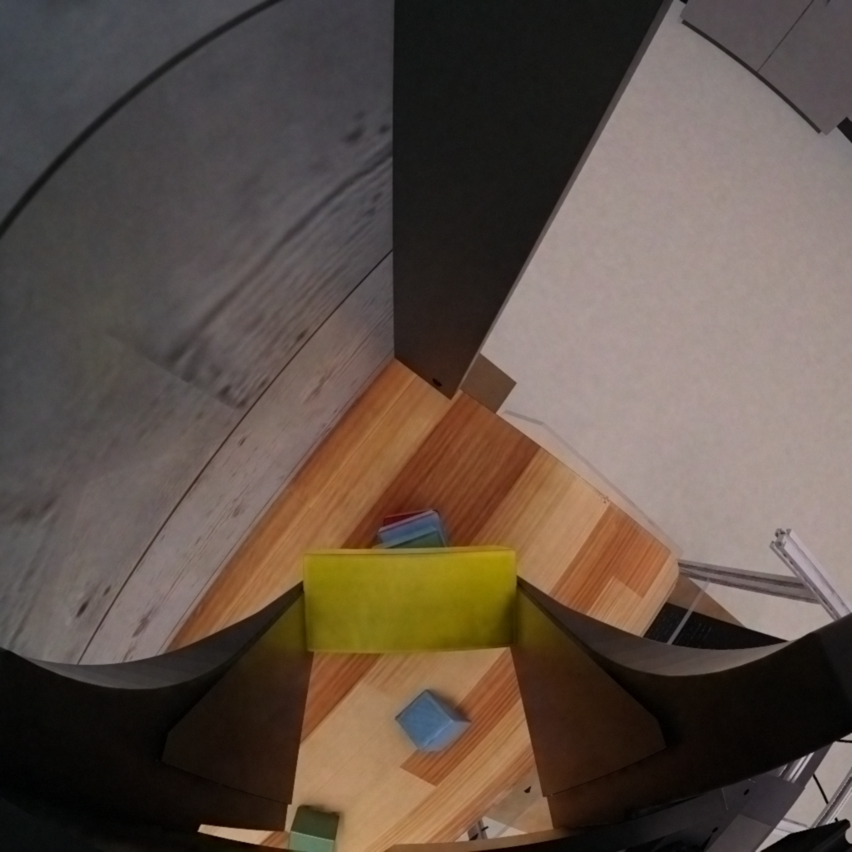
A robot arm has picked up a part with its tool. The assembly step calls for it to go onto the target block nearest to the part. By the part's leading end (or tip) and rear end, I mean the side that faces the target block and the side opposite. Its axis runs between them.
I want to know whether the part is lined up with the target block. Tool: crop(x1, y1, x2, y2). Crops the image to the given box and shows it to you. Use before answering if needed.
crop(290, 490, 530, 730)
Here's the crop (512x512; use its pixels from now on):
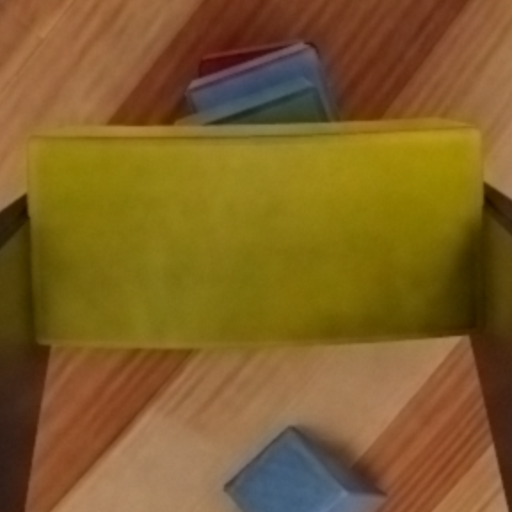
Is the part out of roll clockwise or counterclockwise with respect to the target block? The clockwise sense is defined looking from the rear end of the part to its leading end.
Clockwise
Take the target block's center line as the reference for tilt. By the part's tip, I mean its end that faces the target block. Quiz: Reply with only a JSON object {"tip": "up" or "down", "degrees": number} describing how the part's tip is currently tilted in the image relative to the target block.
{"tip": "down", "degrees": 4}
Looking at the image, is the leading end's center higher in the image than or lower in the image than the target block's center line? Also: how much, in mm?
0 mm
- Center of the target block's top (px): (268, 186)
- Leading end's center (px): (256, 213)
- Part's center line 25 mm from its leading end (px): (256, 240)
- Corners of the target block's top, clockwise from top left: (165, 139), (315, 85), (369, 229), (221, 282)
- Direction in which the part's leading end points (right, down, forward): [-0.04, 0.22, 0.97]
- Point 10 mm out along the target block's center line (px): (270, 196)
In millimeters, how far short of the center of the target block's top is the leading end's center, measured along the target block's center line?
Unclear when looking along the axis: roughly 15 to 33 mm. A side view would help.
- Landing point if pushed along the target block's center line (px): (253, 188)
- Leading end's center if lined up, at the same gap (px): (273, 210)
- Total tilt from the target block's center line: 4°
